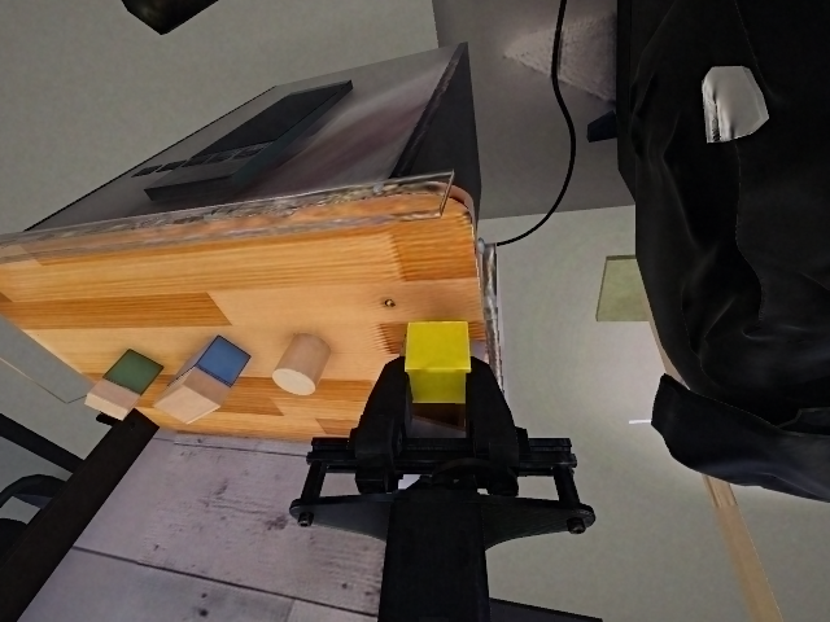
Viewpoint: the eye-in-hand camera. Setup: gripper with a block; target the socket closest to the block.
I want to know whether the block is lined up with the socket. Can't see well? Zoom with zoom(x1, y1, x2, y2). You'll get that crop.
zoom(360, 320, 500, 460)
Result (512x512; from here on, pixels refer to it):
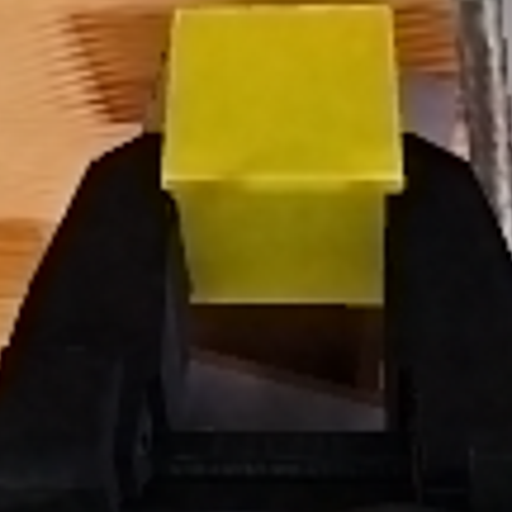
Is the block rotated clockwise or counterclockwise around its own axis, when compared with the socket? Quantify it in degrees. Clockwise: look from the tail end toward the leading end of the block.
counterclockwise, 8°
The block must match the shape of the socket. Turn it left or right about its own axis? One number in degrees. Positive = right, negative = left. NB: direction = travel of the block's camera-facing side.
-8
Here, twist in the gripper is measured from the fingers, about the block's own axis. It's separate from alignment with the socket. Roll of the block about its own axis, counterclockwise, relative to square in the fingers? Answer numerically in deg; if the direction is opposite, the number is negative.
0
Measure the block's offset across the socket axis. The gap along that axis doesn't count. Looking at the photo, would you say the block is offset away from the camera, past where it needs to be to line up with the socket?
Yes
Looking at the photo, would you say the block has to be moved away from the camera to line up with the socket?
No
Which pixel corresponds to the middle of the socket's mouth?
(277, 258)
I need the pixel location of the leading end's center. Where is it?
(286, 215)
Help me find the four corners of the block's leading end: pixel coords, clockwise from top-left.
(189, 133), (385, 131), (396, 309), (177, 309)
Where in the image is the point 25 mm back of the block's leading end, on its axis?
(280, 103)
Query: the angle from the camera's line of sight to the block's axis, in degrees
35°
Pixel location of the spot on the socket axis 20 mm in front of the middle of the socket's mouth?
(306, 178)
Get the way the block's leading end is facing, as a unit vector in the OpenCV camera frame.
[0.08, 0.71, 0.70]
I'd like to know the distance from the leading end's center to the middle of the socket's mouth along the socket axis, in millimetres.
4.8 mm
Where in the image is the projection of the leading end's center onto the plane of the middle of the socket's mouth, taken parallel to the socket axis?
(280, 234)
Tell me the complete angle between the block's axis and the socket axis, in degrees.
13°
